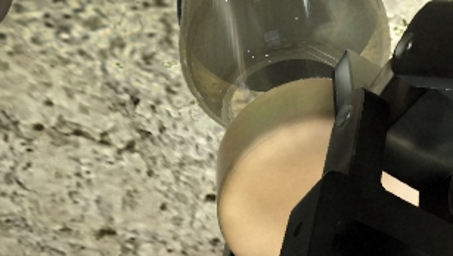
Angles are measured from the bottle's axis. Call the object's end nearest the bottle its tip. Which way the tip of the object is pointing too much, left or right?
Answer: It points too much to the left.
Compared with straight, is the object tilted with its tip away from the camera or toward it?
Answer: It's tilted with its tip away from the camera.
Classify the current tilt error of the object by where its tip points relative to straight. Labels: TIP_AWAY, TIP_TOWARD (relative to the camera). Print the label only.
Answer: TIP_AWAY
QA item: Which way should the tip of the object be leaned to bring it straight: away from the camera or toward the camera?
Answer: The tip should be leaned 12° toward the camera.
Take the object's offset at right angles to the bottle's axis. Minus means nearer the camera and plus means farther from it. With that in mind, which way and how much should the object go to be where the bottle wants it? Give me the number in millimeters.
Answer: -1 mm
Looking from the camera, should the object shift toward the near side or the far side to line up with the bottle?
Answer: Near side
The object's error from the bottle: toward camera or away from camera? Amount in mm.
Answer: Away from camera, 1 mm.
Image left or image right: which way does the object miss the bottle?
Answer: Image right
